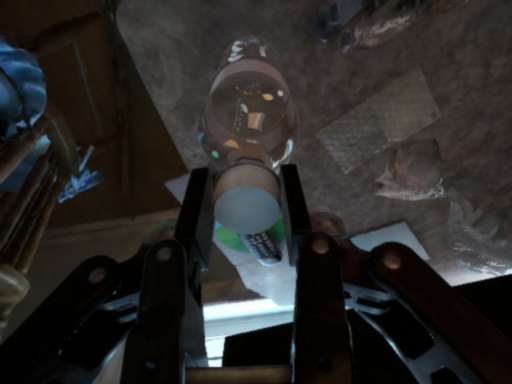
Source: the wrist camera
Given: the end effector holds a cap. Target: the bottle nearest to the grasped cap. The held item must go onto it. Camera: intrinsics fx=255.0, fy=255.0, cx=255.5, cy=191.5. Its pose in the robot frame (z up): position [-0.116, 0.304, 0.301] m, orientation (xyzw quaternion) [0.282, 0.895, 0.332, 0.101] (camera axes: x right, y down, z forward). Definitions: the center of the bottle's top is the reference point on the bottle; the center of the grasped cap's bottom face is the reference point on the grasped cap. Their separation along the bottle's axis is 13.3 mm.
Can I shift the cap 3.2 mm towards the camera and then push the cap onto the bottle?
Not yet. That move goes the wrong way. Move the cap 3.2 mm away from the camera. Then slide it straight on.

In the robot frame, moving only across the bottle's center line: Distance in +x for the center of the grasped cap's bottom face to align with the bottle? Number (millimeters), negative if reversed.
2.0

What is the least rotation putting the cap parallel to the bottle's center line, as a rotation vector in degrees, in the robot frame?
[-1, 1, 0]

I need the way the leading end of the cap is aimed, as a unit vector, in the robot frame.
[0.01, 0.02, -1.00]

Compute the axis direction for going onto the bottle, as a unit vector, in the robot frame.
[0.00, 0.00, -1.00]
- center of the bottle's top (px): (247, 176)
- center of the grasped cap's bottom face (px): (247, 188)
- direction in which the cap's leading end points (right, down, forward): [0.00, -0.63, 0.78]
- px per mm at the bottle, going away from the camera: 1.6
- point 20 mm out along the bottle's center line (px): (247, 204)
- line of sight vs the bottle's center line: 37°
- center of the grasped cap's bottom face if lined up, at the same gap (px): (247, 194)
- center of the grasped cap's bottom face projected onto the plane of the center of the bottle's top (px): (248, 171)
